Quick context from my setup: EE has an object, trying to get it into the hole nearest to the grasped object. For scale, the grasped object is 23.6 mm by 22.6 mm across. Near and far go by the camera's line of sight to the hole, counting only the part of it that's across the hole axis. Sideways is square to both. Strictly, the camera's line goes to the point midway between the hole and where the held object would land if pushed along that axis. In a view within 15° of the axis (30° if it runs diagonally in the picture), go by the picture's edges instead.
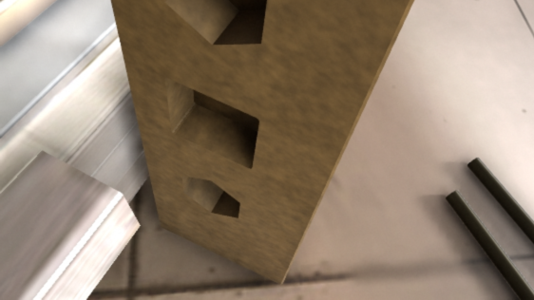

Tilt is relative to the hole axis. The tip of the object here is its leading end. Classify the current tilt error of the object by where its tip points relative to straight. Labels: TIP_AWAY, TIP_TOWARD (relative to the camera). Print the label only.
TIP_TOWARD
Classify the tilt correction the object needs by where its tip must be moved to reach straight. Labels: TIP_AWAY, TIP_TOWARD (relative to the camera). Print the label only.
TIP_AWAY
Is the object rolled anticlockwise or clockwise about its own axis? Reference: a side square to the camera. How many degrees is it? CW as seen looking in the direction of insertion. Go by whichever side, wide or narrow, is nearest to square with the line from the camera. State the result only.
27° anticlockwise
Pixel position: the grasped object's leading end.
(93, 190)
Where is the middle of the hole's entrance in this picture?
(211, 126)
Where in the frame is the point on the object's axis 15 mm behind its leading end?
(50, 241)
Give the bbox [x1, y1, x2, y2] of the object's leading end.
[38, 148, 140, 226]
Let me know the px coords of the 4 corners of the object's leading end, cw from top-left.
(38, 148), (122, 193), (140, 226), (69, 187)
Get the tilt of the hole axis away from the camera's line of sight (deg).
60
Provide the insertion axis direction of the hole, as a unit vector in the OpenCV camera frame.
[0.38, -0.72, 0.58]
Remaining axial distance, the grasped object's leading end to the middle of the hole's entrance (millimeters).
32.6 mm
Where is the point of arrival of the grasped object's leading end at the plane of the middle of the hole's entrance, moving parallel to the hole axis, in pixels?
(164, 101)
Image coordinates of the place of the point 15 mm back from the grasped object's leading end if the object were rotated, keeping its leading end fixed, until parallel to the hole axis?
(52, 241)
